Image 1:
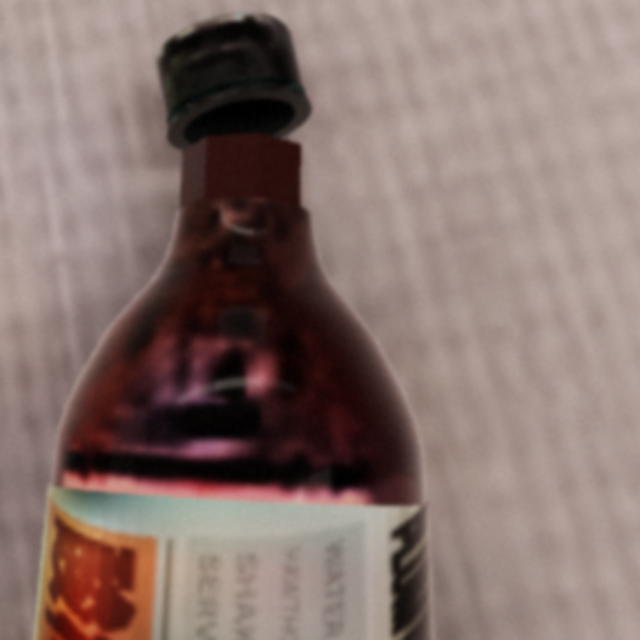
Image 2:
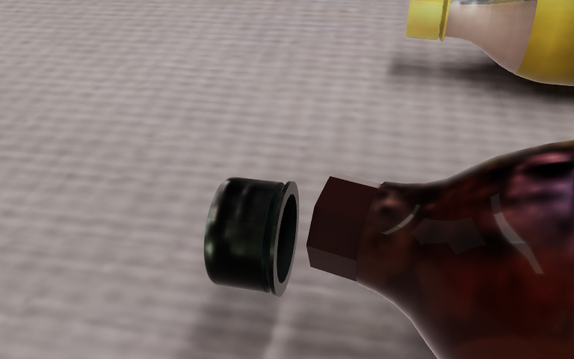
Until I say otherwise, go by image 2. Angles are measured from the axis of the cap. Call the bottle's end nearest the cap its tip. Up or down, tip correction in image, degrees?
Down 8.5°
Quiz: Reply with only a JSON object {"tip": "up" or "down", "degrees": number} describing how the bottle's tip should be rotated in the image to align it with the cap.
{"tip": "down", "degrees": 8.5}
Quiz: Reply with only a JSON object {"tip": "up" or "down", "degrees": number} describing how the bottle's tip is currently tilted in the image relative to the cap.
{"tip": "up", "degrees": 8.5}
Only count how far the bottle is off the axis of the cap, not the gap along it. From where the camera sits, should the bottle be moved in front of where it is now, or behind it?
behind
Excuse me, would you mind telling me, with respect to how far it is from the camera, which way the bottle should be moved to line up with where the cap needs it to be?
Farther from the camera
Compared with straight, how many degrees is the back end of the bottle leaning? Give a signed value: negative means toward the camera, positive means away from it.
-9.8°
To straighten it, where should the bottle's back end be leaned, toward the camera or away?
It should be leaned away from the camera.
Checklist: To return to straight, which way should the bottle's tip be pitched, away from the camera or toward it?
The tip should be pitched 9.8° toward the camera.
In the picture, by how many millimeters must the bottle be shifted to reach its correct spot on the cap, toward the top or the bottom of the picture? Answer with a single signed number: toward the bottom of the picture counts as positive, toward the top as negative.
+5.8 mm
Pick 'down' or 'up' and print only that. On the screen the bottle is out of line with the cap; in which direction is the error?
up
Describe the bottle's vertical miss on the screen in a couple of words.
Too far up
